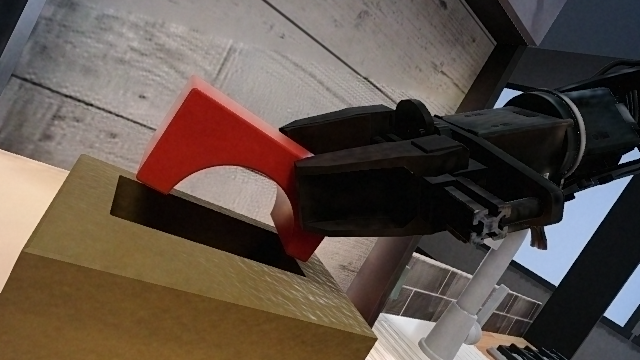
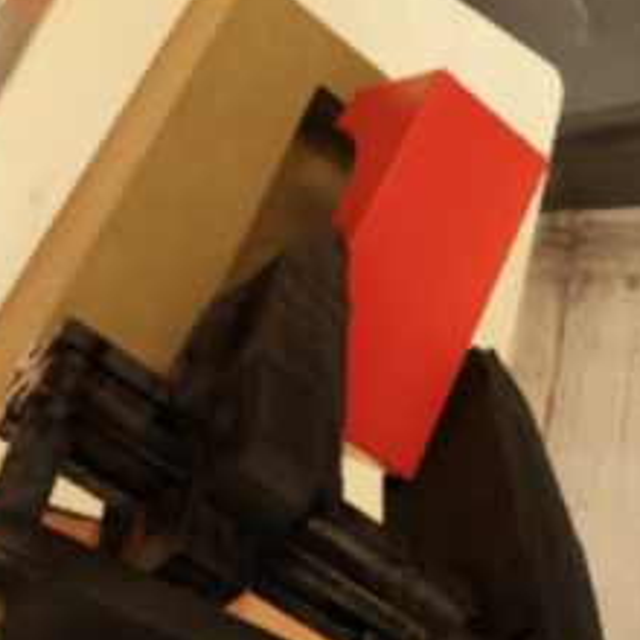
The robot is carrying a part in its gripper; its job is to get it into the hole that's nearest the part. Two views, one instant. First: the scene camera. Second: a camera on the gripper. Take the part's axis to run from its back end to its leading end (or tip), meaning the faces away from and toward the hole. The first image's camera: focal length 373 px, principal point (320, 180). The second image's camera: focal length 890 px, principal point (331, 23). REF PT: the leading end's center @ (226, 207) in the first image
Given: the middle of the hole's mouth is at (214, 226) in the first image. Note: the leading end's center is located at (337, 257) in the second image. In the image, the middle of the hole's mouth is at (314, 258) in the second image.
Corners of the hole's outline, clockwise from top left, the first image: (119, 174), (279, 234), (306, 277), (109, 214)
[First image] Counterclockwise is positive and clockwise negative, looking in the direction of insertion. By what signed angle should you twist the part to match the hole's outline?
+3°
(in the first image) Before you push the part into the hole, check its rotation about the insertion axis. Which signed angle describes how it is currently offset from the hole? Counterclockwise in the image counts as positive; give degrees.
-3°
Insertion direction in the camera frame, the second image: [-0.59, 0.22, 0.78]
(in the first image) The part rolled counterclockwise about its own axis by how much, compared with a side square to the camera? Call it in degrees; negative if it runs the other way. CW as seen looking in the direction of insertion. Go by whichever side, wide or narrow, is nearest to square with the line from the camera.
19
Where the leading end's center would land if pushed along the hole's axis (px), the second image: (313, 258)
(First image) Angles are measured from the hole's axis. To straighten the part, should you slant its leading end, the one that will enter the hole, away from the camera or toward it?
toward
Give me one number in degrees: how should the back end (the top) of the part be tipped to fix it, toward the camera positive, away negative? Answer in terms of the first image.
-2°
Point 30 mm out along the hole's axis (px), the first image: (256, 150)
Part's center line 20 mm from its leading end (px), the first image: (259, 159)
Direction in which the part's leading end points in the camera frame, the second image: [-0.50, 0.20, 0.85]
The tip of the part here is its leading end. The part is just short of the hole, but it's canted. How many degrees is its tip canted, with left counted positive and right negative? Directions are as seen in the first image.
+6°
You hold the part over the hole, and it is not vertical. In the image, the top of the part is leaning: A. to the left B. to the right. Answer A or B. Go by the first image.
B
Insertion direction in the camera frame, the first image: [-0.50, 0.86, 0.11]
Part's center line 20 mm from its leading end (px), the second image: (394, 260)
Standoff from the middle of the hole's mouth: 8.1 mm
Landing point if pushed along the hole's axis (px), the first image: (215, 227)
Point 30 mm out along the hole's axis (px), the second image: (412, 255)
